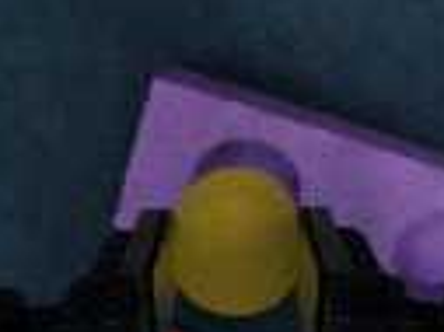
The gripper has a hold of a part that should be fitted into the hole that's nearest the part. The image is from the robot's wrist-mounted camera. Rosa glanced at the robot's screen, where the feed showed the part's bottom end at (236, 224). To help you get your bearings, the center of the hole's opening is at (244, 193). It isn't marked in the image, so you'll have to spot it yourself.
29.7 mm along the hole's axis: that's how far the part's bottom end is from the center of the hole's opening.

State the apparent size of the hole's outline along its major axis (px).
116

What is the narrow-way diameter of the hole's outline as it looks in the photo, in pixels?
105

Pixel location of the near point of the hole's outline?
(254, 139)

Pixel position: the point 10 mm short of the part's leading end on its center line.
(236, 243)

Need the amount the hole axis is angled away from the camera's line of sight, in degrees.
24

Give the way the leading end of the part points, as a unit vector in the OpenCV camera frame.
[0.01, -0.37, 0.93]

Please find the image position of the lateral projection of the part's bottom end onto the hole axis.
(235, 242)

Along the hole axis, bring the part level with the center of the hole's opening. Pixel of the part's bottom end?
(245, 177)

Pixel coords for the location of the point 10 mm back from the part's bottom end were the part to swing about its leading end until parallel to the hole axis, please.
(232, 244)

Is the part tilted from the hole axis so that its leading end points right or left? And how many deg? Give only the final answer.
4° left

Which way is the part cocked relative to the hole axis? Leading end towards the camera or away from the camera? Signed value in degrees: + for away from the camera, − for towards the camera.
2

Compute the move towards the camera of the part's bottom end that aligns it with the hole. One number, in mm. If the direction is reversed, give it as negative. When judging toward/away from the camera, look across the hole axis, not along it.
-5

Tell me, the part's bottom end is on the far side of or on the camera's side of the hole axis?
camera's side
